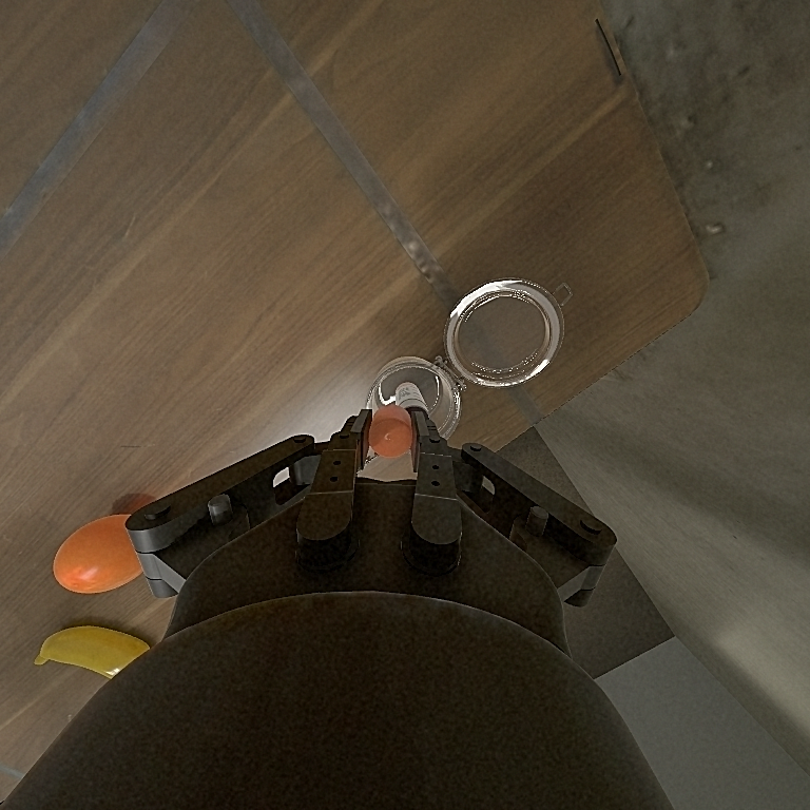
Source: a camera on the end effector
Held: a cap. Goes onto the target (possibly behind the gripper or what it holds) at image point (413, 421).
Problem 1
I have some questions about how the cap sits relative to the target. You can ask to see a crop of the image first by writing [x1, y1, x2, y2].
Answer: [320, 350, 450, 480]
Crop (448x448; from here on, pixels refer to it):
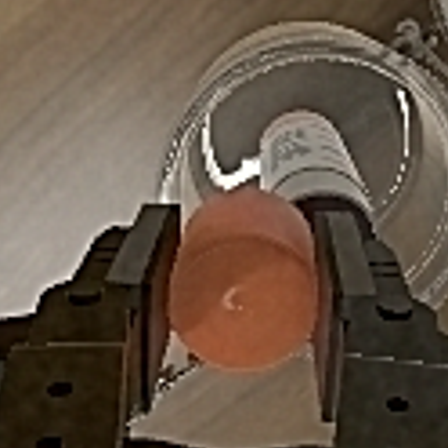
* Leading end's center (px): [247, 251]
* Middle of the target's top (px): [322, 248]
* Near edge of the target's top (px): [318, 189]
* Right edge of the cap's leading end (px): [314, 245]
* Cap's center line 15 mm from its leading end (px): [244, 282]
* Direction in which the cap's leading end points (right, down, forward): [-0.02, -0.32, 0.95]
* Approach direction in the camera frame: [-0.04, -0.25, 0.97]
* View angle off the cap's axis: 23 degrees
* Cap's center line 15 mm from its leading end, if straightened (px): [246, 277]
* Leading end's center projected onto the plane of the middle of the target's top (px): [247, 242]

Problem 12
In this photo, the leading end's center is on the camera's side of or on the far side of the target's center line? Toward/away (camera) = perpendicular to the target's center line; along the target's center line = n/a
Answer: Camera's side

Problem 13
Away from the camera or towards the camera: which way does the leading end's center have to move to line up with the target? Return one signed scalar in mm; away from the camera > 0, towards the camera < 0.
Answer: +3

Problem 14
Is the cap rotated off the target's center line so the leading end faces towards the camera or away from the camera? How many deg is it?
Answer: 4 degrees towards

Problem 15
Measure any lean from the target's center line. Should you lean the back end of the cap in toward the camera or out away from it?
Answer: toward
